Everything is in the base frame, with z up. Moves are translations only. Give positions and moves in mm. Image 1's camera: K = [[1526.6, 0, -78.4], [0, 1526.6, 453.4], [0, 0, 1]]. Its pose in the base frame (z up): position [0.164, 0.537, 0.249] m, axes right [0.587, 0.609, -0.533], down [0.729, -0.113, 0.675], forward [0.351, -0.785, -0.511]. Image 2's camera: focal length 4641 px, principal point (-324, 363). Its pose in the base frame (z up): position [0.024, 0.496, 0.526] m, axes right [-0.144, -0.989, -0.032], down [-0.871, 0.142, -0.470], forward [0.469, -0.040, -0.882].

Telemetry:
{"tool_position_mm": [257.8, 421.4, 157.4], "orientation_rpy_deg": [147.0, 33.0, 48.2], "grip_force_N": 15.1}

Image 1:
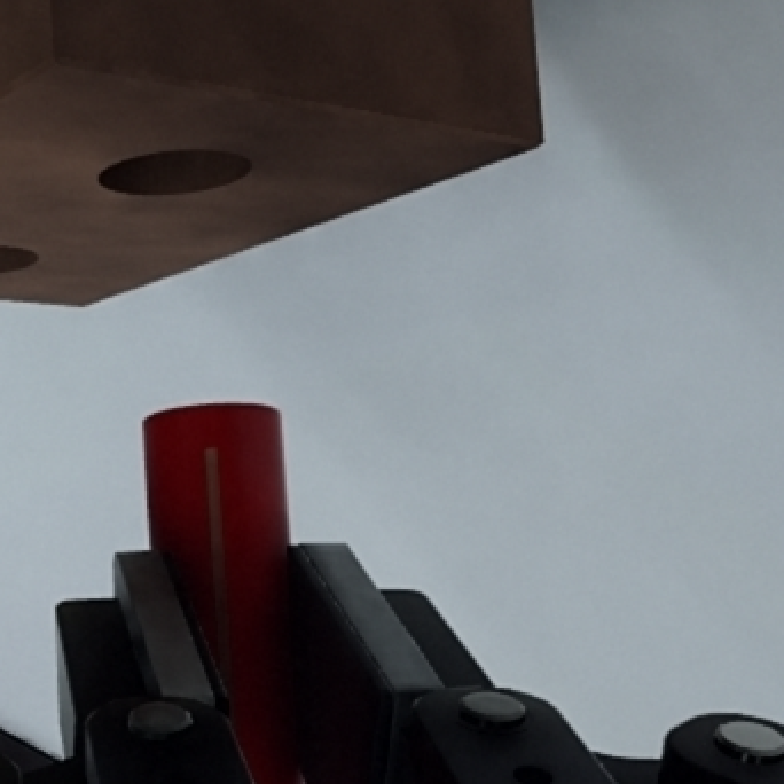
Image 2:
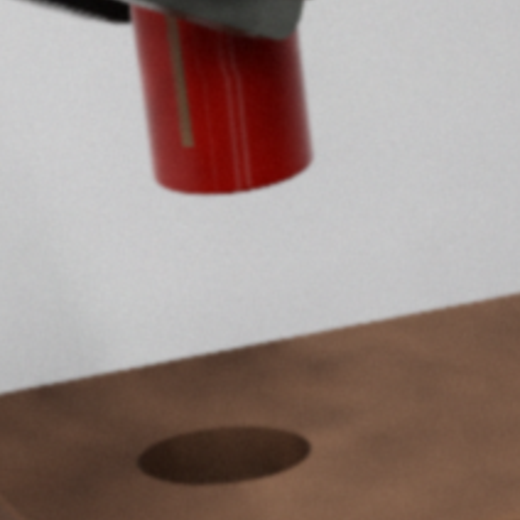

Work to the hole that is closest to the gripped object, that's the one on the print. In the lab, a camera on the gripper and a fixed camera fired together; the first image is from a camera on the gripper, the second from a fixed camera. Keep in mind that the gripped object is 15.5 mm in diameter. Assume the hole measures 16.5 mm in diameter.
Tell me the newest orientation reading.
[147.0, 33.0, 48.2]

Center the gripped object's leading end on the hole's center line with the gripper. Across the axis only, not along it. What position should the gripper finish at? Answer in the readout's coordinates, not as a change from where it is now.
[251.1, 426.6, 164.1]

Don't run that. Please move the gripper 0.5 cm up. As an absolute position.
[257.8, 421.4, 162.4]
